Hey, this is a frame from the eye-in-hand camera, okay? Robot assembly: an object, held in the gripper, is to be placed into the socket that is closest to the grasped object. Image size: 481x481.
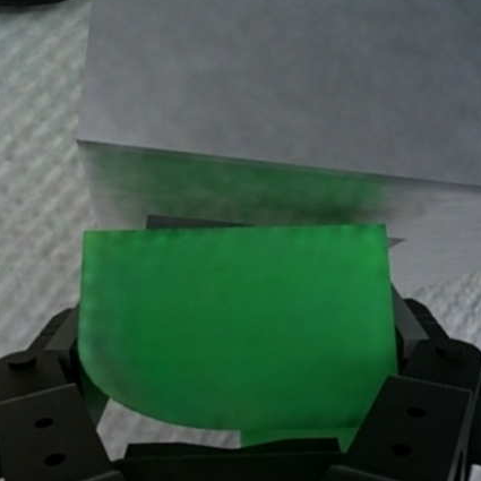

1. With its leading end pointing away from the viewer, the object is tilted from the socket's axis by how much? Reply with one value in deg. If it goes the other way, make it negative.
3
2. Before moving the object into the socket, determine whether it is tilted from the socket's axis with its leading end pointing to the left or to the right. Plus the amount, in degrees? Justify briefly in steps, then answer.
Leading end at (239, 264)
30 mm back along its center line: (241, 383)
If it were straight, that would be at (233, 383)
The difference has a component of 8.0 px to the right
At about 4.05 px/mm, that's 8.0 / 4.05 = 2.0 mm
Its rear end leans asin(2.0 / 30) = 4° that way, so its leading end points to the left
Final answer: left, 4°
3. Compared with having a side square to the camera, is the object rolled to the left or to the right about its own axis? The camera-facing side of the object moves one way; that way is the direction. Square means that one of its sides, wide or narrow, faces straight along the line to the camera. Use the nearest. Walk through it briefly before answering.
Across its leading end, its midline runs from (118, 267) to (360, 261)
Square to the camera, that would run from (117, 266) to (359, 262)
So it's rolled about 2° to the left
Final answer: left
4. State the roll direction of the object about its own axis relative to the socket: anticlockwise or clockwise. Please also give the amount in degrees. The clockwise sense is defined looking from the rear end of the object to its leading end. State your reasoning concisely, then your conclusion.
Across its leading end, its midline runs from (118, 267) to (360, 261)
Matched to the socket, that would run from (115, 261) to (353, 267)
So it's rolled about 12° anticlockwise
Final answer: anticlockwise, 12°
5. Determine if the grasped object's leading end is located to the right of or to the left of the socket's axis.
left
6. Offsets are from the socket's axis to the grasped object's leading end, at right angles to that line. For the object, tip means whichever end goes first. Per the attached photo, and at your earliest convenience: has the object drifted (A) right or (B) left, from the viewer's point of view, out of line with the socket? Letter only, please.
B
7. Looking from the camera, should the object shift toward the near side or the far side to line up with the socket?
Far side
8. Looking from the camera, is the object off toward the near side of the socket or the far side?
Near side
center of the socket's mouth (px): (255, 254)
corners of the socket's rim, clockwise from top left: (146, 214), (407, 239), (325, 280), (142, 265)
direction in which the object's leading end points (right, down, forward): [-0.02, -0.97, 0.26]
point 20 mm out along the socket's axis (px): (252, 323)
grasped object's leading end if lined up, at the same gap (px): (254, 276)
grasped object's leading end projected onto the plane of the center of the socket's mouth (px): (240, 240)
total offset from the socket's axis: 17.1 mm
